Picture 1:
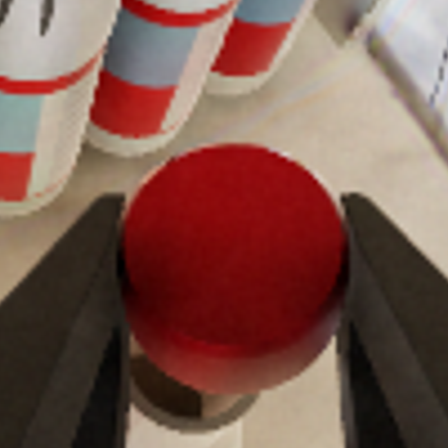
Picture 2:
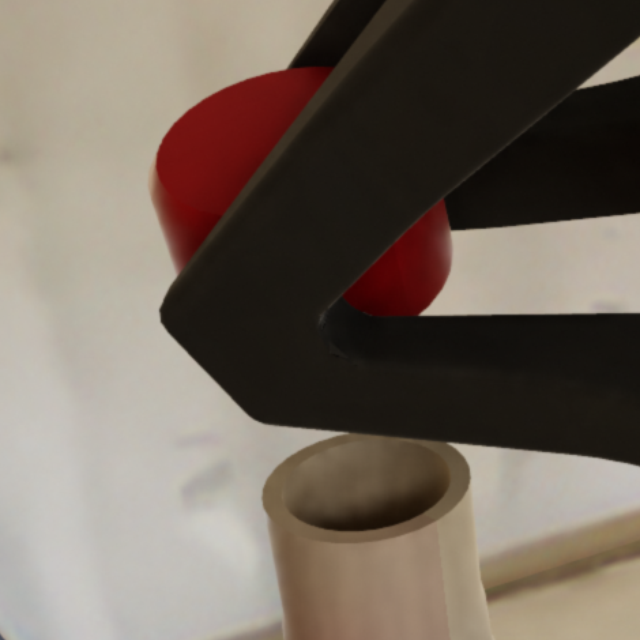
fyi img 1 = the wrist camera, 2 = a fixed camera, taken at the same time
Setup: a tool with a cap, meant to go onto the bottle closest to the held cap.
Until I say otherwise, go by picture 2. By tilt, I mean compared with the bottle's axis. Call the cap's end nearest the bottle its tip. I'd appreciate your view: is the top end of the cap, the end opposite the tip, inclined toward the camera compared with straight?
Yes
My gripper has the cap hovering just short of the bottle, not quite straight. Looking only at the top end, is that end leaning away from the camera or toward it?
Toward the camera.
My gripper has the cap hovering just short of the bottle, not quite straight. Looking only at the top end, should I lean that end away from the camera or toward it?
Away from the camera.
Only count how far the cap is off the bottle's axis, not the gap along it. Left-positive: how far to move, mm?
-1.5 mm
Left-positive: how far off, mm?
1.5 mm
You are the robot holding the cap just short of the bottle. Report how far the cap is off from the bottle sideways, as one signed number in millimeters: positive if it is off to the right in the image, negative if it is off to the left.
-1.5 mm
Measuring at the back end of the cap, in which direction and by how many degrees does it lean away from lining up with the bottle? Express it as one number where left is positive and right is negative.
+5°
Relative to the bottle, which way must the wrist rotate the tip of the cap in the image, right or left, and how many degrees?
Left, 5 degrees
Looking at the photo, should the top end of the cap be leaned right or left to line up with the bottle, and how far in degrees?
Right, 5°
